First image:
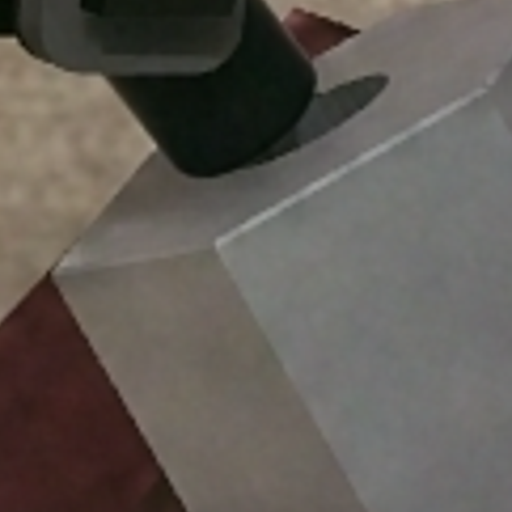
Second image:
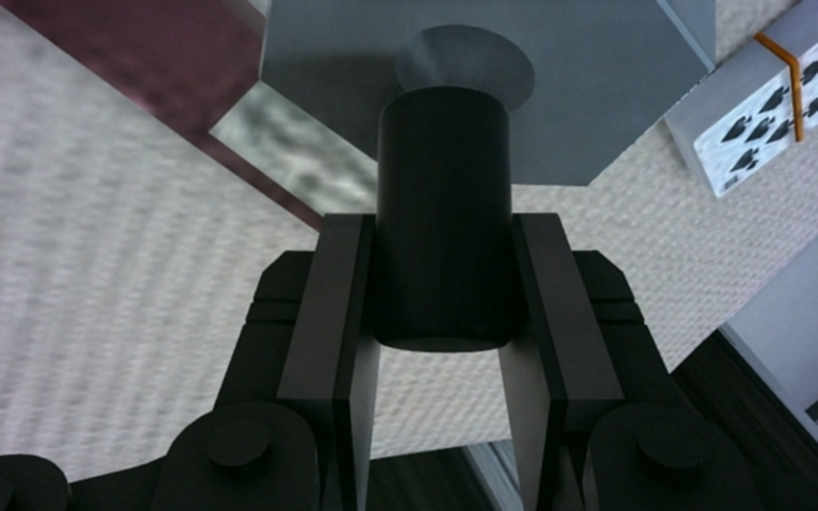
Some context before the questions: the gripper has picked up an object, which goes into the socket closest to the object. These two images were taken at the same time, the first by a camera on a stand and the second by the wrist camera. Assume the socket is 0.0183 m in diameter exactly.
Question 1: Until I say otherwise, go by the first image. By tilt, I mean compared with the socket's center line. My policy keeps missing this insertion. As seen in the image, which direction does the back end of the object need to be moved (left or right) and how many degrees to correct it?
Right, 7 degrees
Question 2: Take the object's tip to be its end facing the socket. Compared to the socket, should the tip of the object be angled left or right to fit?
Left.
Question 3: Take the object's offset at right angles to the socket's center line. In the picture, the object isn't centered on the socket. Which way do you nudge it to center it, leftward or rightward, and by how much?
Rightward, 5.2 mm
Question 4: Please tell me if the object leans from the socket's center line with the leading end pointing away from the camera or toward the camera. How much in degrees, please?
Away, 12 degrees
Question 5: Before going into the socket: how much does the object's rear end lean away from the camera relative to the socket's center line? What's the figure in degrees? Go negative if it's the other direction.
-12
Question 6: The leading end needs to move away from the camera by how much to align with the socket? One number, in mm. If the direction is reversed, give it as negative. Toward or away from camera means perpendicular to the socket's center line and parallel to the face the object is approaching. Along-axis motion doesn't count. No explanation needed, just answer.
-0.3
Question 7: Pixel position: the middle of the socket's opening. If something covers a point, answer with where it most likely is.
(308, 121)
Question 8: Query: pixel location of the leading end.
(251, 125)
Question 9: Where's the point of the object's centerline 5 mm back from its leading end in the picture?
(223, 89)
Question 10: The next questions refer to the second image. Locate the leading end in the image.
(444, 112)
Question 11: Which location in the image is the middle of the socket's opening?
(464, 76)
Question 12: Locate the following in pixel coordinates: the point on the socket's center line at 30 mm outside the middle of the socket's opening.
(423, 284)
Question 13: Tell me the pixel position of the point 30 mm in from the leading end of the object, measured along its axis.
(442, 332)
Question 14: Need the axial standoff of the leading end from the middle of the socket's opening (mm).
2.4 mm
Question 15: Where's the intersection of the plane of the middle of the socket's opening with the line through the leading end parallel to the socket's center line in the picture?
(447, 97)
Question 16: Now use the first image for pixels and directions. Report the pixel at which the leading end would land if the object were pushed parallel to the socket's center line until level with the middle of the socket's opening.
(263, 146)
